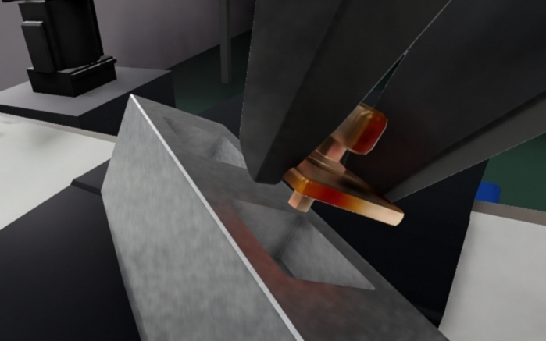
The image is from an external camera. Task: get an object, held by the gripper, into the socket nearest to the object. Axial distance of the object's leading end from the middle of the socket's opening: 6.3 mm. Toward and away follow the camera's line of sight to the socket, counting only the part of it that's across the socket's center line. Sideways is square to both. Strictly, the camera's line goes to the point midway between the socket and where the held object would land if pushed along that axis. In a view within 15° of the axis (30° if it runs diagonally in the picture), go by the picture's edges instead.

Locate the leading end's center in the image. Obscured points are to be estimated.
[297, 206]

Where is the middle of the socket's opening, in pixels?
[296, 240]

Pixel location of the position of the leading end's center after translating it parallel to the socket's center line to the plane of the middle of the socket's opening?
[280, 236]

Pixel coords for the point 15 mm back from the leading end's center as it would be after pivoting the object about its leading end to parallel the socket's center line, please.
[344, 125]

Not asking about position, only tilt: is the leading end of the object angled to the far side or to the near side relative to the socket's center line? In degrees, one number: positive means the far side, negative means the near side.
-1

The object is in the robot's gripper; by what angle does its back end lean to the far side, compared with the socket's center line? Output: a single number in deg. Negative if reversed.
1

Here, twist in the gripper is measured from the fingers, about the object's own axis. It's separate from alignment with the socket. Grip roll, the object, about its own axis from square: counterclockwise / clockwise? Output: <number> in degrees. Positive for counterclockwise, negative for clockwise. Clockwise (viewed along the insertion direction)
-6

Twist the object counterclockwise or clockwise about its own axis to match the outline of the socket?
Counterclockwise

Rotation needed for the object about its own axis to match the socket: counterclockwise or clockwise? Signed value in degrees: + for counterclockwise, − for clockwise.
7

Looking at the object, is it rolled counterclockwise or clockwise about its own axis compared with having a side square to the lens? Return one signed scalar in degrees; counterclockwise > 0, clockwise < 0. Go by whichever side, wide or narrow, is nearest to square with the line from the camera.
35

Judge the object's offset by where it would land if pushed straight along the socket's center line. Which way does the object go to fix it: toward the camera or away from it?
Away from the camera, 1.8 mm.

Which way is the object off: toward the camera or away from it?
Toward the camera, 1.8 mm.

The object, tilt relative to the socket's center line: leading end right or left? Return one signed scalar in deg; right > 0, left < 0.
0
